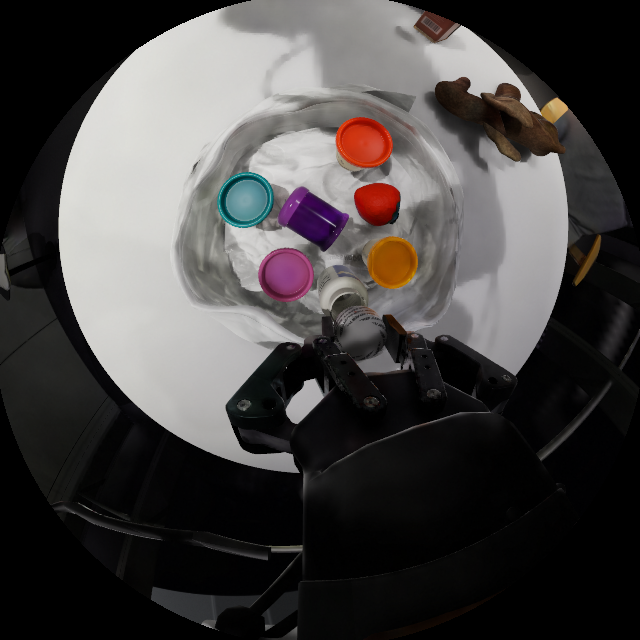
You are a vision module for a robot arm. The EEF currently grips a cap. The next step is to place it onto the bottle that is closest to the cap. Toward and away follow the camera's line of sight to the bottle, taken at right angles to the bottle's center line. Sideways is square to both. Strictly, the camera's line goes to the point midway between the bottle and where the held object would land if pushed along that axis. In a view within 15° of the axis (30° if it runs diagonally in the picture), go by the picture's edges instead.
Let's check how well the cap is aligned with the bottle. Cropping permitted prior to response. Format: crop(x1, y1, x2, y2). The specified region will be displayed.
crop(290, 250, 390, 350)
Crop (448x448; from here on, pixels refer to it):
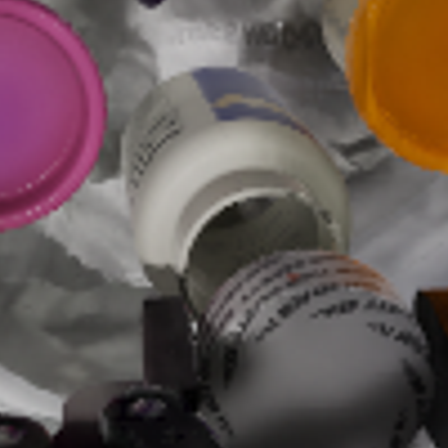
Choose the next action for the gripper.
Tilt the cap's tail end 2° right, pivoting on its leading end. Shift the cap 6.7 mm toward the camera. Then guide it straight on.
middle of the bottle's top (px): (264, 271)
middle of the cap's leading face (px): (299, 346)
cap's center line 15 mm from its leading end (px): (315, 390)
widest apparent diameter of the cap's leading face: 211 px
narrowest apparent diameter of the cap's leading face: 182 px
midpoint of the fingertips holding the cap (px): (298, 340)
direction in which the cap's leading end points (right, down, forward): [-0.03, -0.45, 0.89]
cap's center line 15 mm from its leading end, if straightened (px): (318, 388)
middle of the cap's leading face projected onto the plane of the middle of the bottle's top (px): (278, 299)
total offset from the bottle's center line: 6.7 mm
